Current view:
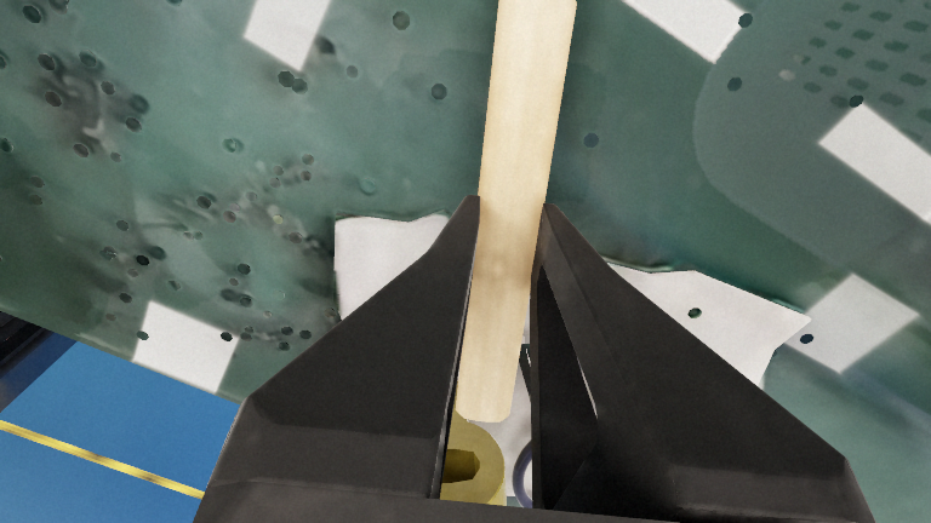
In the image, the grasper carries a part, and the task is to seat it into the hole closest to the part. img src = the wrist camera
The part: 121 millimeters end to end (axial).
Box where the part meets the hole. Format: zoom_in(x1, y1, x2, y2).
zoom_in(310, 193, 640, 523)
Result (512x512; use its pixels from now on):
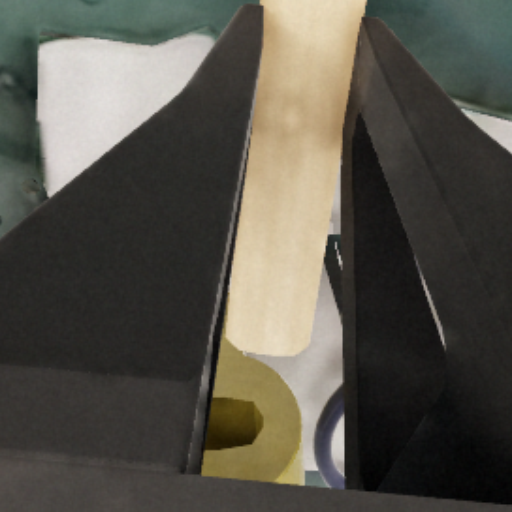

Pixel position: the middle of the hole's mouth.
(211, 422)

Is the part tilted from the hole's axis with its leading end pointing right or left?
Left

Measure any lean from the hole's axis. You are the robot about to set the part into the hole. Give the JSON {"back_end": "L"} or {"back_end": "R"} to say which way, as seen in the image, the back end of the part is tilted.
{"back_end": "R"}

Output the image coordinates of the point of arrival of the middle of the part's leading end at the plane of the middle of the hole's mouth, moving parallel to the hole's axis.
(273, 430)

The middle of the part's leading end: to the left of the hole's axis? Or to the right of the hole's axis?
Right

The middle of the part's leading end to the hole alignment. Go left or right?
Left

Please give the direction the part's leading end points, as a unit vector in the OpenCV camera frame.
[-0.10, 0.92, 0.38]

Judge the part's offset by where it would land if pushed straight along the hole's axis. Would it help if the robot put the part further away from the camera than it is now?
Yes

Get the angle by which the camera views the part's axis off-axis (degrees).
51

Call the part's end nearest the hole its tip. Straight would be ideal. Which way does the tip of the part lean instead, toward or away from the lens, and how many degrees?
Toward the lens, 9°

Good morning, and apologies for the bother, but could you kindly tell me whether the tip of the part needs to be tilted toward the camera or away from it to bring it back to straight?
Away

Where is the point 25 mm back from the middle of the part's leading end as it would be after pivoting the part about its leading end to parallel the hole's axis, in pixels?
(258, 238)

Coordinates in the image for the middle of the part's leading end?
(266, 345)

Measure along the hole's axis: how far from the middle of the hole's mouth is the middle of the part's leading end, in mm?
24 mm
